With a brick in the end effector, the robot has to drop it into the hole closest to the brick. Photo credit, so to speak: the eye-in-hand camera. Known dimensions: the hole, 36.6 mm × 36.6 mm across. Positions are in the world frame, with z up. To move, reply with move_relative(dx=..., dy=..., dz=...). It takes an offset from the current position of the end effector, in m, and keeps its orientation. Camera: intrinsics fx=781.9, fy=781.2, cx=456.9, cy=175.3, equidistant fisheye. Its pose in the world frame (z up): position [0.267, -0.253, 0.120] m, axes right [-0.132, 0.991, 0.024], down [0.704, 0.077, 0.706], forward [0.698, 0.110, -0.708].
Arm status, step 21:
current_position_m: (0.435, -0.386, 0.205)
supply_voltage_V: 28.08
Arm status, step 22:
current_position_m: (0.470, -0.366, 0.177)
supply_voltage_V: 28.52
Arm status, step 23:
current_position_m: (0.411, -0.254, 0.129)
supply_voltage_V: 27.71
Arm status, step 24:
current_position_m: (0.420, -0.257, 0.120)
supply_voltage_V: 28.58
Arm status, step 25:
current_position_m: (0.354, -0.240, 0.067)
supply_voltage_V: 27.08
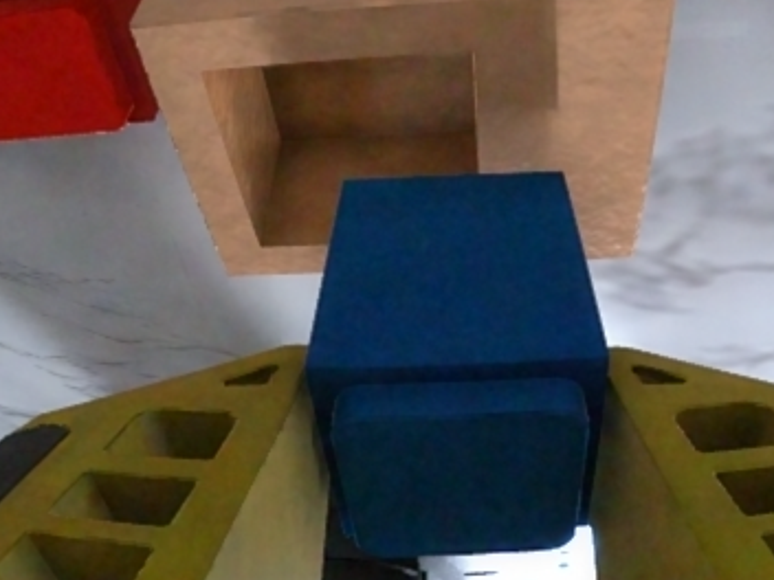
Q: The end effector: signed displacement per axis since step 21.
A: (-0.081, 0.146, -0.138)

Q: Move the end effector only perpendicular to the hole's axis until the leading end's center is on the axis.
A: move_relative(dx=-0.013, dy=-0.017, dz=0.000)
